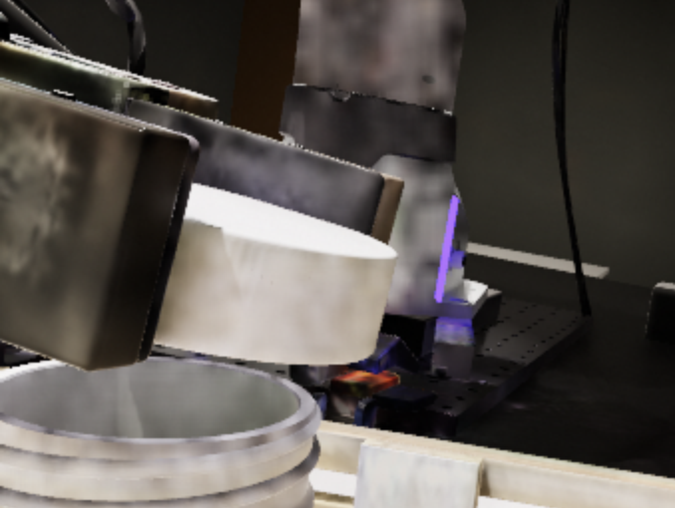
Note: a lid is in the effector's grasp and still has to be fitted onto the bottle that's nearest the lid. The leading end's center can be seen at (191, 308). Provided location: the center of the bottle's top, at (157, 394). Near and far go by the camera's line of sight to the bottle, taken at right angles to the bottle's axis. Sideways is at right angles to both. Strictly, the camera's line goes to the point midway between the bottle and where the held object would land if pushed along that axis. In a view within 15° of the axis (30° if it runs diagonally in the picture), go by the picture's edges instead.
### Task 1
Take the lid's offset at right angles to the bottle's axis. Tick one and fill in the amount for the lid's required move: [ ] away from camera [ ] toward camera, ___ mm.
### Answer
Away from camera, 2.3 mm

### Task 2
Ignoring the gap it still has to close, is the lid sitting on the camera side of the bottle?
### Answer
Yes
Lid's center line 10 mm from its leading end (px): (214, 219)

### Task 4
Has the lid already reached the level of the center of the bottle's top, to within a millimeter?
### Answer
No
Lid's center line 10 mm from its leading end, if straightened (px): (199, 217)
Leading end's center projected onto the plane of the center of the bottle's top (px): (183, 401)
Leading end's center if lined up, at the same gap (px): (165, 301)
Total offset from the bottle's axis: 3.6 mm
